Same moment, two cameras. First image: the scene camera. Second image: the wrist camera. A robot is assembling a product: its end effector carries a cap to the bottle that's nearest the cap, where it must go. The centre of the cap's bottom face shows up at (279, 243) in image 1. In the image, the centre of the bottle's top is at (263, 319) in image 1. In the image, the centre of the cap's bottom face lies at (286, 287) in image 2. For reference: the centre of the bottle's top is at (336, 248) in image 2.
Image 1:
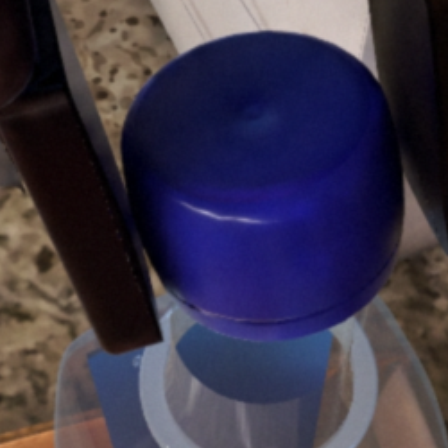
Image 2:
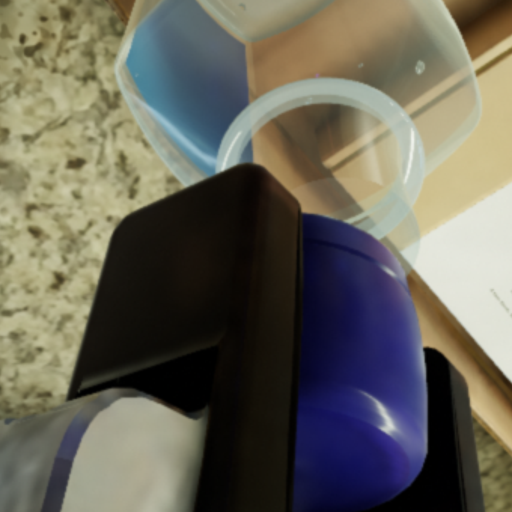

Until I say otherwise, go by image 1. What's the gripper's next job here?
Swing the cap's back end 10° right and 8° toward the camera, pivoting on its leading end. Shift the cap 1.5 mm left and 7.2 mm toward the camera. Then guide it straight on.
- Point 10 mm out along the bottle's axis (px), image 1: (264, 281)
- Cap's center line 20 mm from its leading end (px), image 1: (254, 126)
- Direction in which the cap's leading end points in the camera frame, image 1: [0.08, 0.58, 0.81]
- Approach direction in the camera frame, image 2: [-0.01, -0.44, 0.90]
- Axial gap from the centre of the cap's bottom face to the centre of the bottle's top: 6.8 mm
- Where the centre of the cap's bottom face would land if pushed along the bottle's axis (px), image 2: (282, 253)
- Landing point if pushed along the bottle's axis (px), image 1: (278, 269)
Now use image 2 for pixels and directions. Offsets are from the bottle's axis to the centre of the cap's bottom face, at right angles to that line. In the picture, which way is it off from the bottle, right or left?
left
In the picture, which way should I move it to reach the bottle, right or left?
right
